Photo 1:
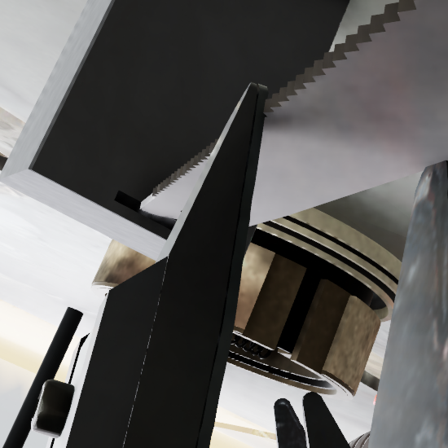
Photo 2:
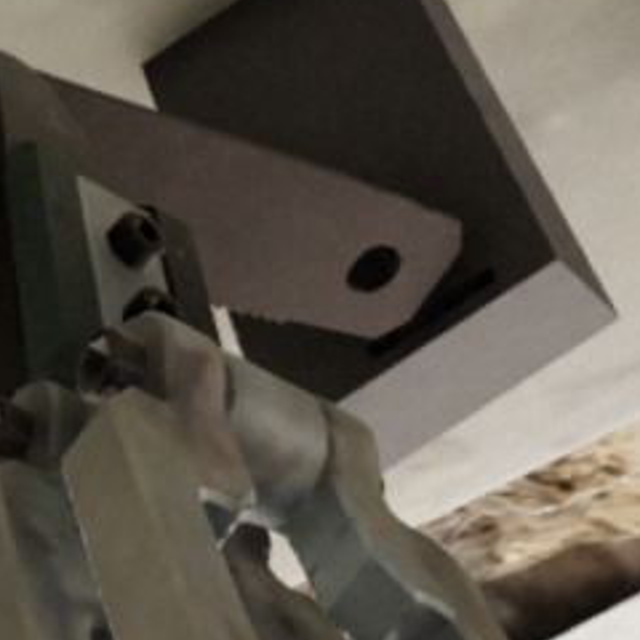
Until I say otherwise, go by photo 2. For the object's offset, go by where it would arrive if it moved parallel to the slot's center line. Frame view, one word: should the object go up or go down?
down
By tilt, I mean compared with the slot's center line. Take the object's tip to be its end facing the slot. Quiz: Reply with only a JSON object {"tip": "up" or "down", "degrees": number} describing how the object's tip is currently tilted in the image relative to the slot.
{"tip": "up", "degrees": 8}
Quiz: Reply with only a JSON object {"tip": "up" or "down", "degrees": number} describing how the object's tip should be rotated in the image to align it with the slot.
{"tip": "down", "degrees": 8}
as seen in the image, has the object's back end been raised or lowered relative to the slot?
it's been lowered.
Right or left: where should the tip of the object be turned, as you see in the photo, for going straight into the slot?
left
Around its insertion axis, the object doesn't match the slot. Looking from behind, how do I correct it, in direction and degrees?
Clockwise by 14°
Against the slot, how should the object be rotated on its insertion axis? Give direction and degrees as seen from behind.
Clockwise 14°
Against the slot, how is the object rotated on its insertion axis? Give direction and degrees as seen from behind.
Anticlockwise 14°
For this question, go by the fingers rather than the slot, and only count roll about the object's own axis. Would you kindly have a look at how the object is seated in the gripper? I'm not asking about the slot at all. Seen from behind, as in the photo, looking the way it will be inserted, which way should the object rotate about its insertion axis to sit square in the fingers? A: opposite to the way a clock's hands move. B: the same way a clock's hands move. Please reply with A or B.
B
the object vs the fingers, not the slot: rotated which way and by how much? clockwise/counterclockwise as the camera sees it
counterclockwise, 7°
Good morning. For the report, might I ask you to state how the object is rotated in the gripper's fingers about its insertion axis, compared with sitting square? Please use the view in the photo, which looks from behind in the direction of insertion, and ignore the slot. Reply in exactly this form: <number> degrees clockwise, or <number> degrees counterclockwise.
7 degrees counterclockwise
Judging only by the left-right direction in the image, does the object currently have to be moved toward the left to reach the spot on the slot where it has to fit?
Yes
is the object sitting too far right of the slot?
yes
